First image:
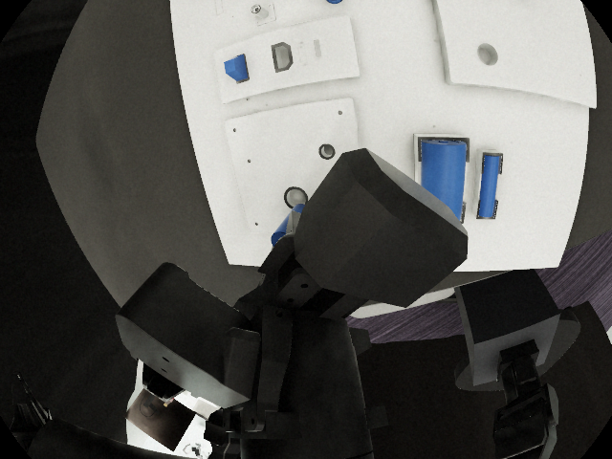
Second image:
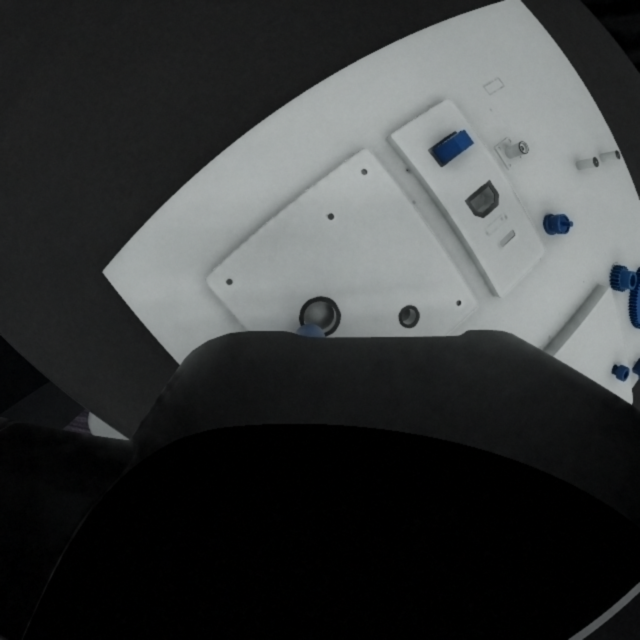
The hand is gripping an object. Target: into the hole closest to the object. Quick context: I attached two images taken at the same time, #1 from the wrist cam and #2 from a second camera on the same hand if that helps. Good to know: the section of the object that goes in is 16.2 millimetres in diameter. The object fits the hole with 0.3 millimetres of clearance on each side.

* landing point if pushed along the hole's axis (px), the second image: [309, 337]
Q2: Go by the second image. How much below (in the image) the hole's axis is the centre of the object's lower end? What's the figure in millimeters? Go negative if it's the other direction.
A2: +10.4
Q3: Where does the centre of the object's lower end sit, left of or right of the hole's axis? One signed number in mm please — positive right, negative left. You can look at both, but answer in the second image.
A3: -5.8
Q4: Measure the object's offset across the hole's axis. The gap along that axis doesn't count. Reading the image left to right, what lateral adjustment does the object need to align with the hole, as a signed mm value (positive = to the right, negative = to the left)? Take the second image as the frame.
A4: +5.8 mm
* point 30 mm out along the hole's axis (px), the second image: [326, 331]
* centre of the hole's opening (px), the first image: [296, 198]
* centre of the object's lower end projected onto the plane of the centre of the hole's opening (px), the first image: [302, 210]
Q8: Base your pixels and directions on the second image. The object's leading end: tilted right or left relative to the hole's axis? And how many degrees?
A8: 0 degrees
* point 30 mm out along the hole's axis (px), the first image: [283, 213]
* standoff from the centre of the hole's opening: 3.0 mm
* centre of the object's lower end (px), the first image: [301, 212]
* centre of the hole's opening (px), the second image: [320, 317]
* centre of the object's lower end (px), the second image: [309, 338]
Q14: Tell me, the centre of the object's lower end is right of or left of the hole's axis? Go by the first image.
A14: right
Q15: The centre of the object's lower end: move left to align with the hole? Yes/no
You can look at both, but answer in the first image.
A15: yes
